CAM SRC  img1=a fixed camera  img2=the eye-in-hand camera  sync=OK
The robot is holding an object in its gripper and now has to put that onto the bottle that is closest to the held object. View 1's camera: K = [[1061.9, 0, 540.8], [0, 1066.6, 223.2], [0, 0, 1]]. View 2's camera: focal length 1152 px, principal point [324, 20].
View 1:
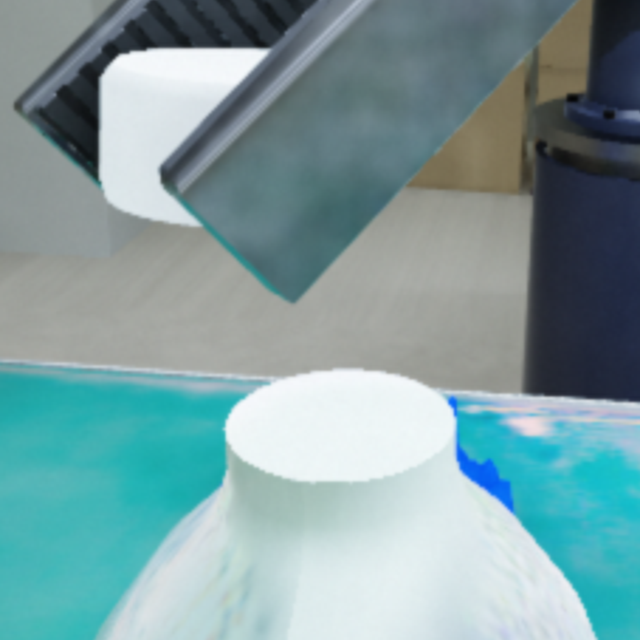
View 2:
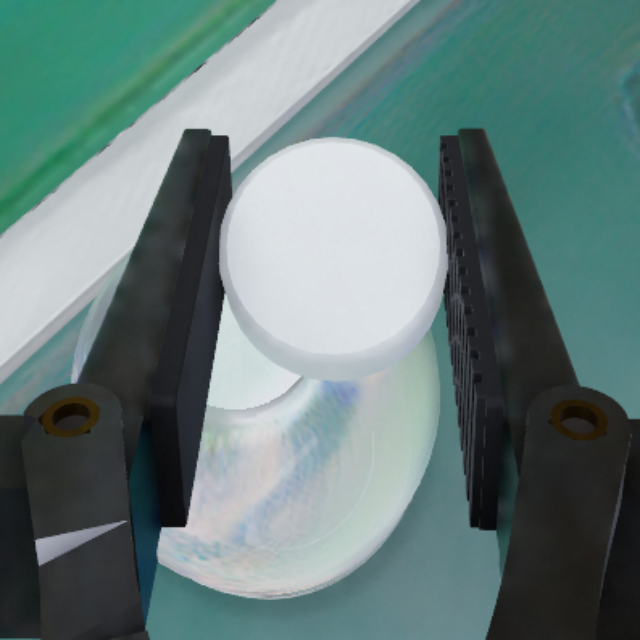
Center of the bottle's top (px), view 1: [342, 420]
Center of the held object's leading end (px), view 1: [244, 191]
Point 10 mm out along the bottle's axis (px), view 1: [342, 352]
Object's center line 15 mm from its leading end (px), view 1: [245, 80]
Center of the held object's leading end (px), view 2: [334, 268]
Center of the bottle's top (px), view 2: [238, 324]
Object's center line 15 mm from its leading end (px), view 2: [333, 247]
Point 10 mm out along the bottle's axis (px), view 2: [231, 312]
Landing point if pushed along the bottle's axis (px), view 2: [339, 306]
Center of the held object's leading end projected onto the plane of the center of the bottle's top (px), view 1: [250, 375]

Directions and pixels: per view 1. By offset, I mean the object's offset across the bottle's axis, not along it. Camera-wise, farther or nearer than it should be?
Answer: Farther

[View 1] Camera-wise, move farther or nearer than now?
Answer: Nearer

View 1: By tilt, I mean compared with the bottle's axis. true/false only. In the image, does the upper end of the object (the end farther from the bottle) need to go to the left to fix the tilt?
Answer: true

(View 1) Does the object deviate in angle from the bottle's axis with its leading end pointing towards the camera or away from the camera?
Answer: Towards

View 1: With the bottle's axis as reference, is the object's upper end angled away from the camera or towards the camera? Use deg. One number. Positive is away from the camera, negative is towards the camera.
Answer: 2
